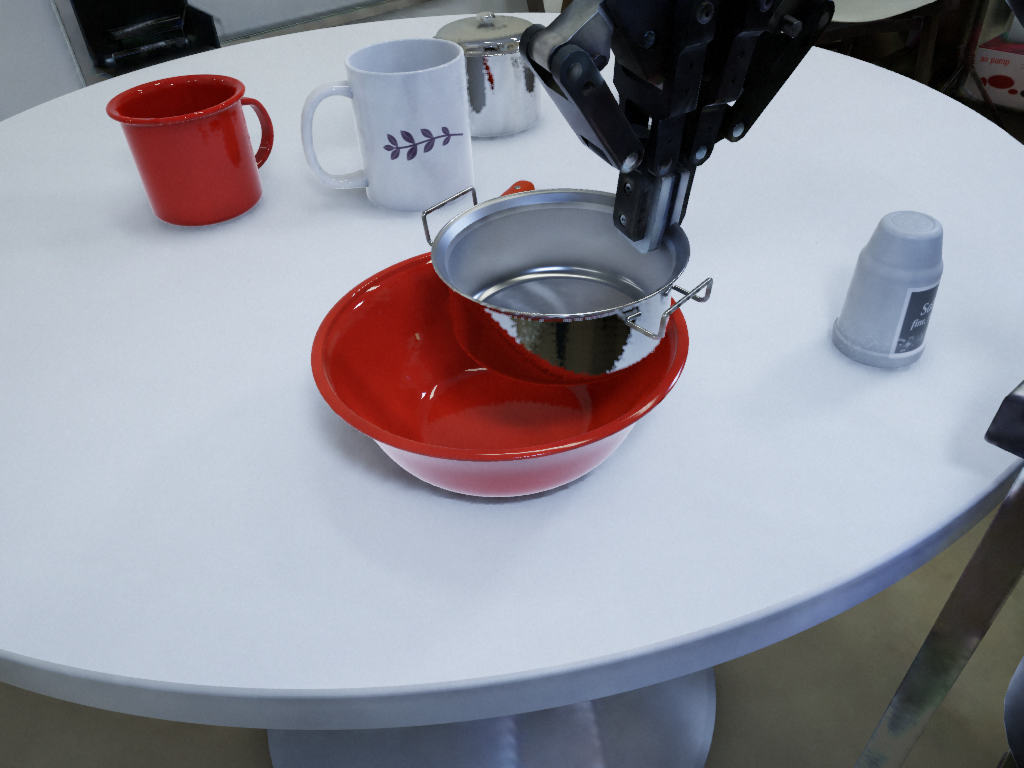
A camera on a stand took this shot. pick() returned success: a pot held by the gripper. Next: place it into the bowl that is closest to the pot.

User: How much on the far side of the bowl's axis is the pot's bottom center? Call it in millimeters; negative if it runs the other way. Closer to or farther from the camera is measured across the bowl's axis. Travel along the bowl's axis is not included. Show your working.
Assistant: Bottom at x=559, y=326, bowl at x=498, y=329
Gap along the axis ≈ 6.1 mm
Pushed straight in, it lands at x=559, y=338
Its miss has a component of 11.7 px closer to the camera
Scale that way ≈ 1.32 px/mm
Offset = 11.7 / 1.32 = 8.9 mm
Answer: -8.9

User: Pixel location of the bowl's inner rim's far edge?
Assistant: x=499, y=243

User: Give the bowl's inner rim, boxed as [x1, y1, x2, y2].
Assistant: [321, 243, 675, 450]

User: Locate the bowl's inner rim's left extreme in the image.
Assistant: x=324, y=336

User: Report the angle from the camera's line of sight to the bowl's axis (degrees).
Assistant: 55

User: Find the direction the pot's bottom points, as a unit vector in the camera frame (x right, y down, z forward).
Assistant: [0.04, 0.78, 0.62]

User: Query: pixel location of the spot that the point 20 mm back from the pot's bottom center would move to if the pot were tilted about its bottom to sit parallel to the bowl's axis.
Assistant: x=559, y=286

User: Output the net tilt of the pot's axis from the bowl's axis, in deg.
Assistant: 0
